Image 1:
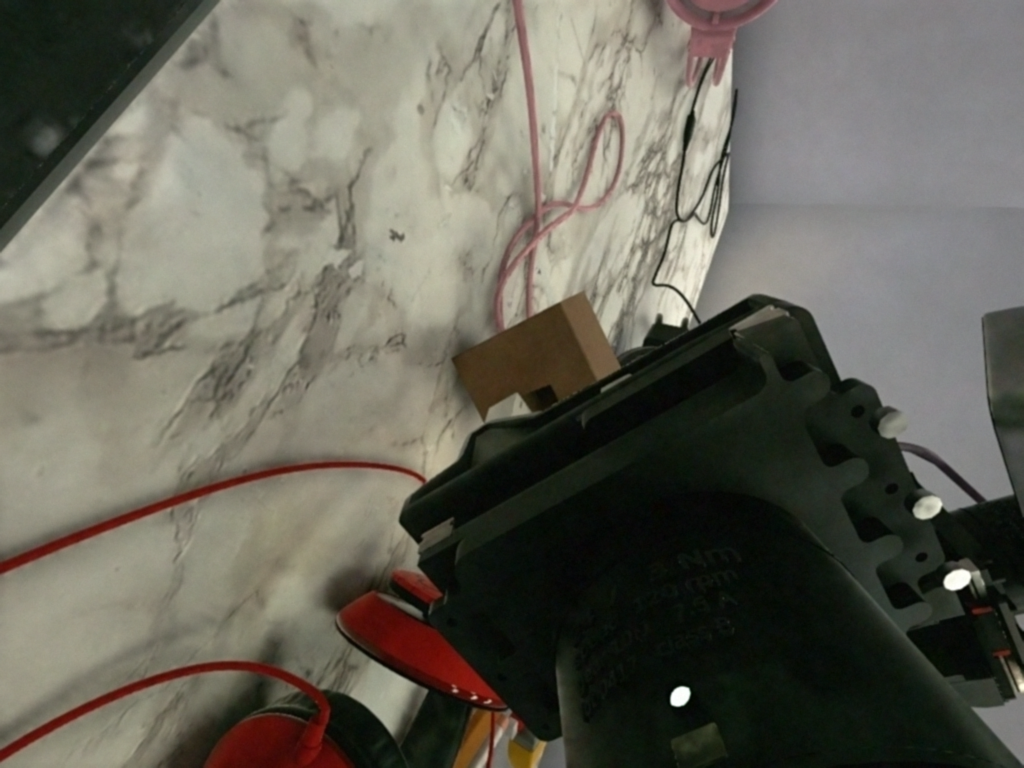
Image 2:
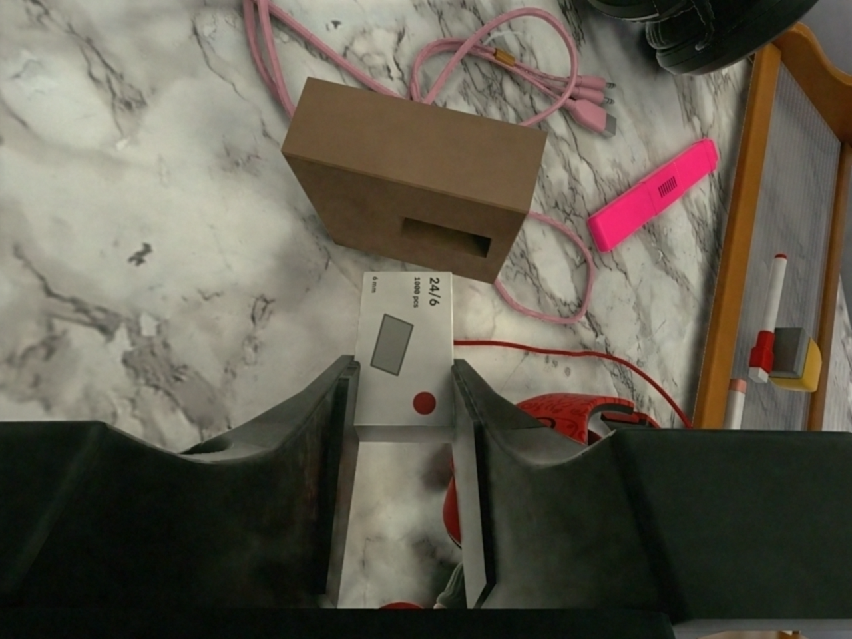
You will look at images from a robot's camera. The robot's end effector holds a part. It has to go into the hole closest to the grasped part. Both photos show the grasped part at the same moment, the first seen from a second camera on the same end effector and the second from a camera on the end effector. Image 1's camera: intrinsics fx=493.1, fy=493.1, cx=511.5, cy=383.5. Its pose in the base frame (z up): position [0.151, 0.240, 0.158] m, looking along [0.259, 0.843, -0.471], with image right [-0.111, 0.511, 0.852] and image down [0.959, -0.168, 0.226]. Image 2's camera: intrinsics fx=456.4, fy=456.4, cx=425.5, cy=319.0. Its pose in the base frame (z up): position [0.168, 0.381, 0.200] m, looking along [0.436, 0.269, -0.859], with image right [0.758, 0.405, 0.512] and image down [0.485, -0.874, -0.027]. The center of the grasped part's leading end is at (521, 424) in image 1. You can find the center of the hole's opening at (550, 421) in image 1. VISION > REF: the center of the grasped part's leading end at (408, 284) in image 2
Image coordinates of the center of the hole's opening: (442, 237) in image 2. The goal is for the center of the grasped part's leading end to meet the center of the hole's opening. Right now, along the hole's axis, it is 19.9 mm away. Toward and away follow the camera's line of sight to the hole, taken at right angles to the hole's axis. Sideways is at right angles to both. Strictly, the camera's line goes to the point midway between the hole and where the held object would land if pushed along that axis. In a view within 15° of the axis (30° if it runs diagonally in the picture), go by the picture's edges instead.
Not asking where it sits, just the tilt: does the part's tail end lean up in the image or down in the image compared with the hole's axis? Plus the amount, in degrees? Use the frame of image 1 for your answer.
Down, 19°
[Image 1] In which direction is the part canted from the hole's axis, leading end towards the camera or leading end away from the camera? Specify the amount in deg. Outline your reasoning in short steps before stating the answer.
Leading end at (521, 424)
10 mm back along its center line: (519, 435)
If it were straight, that would be at (510, 433)
The difference has a component of 4.5 px towards the camera
At about 1.65 px/mm, that's 4.5 / 1.65 = 2.7 mm
Its tail end leans asin(2.7 / 10) = 16° that way, so its leading end points away from the camera
=> Away, 16°
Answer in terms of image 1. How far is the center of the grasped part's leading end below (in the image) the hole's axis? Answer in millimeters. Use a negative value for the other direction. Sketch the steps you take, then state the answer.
Leading end at (521, 424), hole at (550, 421)
Gap along the axis ≈ 19.9 mm
Pushed straight in, it lands at (541, 408)
Its miss has a component of 15.0 px up in the image
Scale that way ≈ 2.01 px/mm
Offset = 15.0 / 2.01 = 7.5 mm
=> -7.5
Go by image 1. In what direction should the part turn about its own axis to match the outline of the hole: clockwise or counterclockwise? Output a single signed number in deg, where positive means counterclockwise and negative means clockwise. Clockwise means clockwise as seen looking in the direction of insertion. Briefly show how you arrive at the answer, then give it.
Across its leading end, its midline runs from (507, 432) to (535, 417)
Matched to the hole, that would run from (507, 431) to (535, 417)
So it's rolled about 2° counterclockwise
=> -2
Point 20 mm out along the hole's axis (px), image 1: (530, 438)
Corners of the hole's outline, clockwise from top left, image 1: (519, 396), (550, 384), (581, 446), (549, 455)
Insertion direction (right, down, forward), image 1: [0.52, -0.34, 0.78]
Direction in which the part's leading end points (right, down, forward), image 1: [0.11, -0.41, 0.91]
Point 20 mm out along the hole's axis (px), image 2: (428, 289)
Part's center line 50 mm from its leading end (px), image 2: (402, 419)
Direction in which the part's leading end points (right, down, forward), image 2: [0.01, -0.85, 0.53]
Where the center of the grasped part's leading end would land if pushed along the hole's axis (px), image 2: (423, 233)
